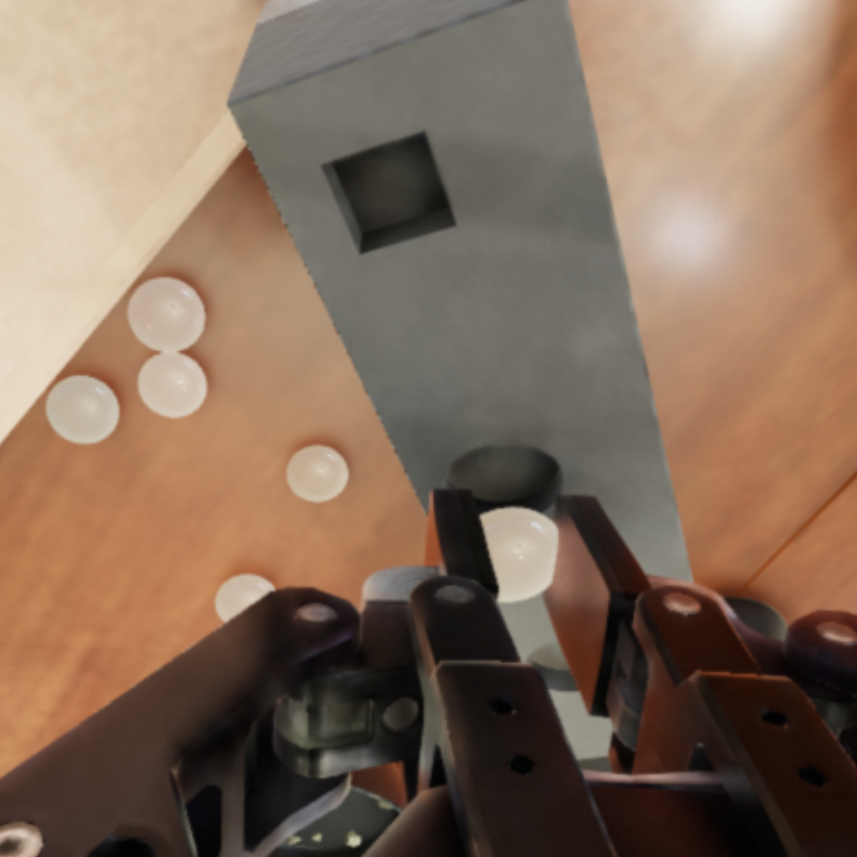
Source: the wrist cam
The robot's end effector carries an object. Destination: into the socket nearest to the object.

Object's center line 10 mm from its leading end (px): [513, 578]
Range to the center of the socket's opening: 18.0 cm

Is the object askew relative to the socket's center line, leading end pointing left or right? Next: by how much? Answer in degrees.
Left, 5°
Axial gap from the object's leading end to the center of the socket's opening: 0.0120 m
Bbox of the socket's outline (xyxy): [443, 443, 563, 523]

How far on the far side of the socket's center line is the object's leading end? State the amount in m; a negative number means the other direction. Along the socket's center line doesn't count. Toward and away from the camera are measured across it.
0.0017
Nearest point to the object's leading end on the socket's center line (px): [505, 533]
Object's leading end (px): [506, 539]
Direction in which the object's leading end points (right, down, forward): [-0.01, -0.62, 0.79]
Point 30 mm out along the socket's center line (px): [510, 615]
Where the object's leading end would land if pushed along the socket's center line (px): [503, 491]

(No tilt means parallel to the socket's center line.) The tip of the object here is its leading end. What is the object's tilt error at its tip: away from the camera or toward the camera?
The tip is off by 6° away from the camera.

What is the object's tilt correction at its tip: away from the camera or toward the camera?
The tip needs 6° toward the camera.
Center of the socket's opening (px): [502, 485]
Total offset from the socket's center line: 0.0017 m
